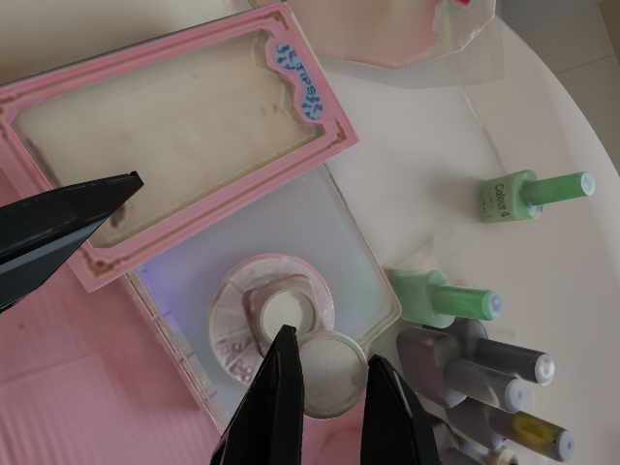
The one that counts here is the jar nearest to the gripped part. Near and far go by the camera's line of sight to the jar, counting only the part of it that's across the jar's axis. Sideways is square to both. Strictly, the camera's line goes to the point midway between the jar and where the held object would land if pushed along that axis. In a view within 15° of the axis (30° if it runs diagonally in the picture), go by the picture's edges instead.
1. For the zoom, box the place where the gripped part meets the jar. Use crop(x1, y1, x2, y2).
crop(160, 205, 420, 465)
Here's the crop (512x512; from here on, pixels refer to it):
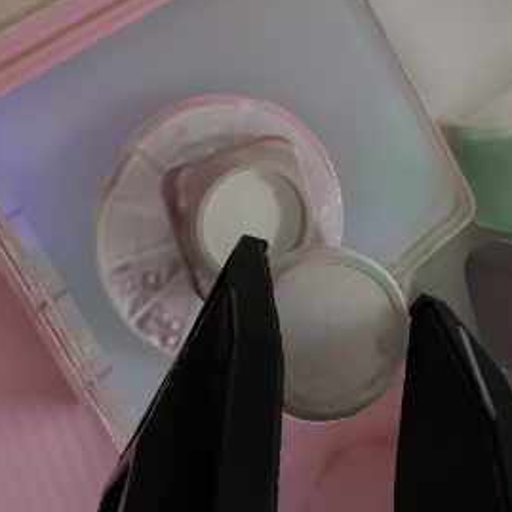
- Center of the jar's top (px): [257, 221]
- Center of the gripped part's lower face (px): [319, 326]
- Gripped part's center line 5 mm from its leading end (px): [327, 335]
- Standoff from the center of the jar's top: 1.76 cm
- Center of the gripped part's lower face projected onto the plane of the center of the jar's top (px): [282, 303]
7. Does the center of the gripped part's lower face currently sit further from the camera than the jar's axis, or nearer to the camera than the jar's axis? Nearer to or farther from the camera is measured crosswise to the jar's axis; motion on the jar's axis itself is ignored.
Further
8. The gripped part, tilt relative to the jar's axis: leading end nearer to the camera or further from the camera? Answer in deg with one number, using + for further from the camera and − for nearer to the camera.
7
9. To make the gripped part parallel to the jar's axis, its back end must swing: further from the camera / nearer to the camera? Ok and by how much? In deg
7 degrees further
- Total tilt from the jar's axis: 8 degrees
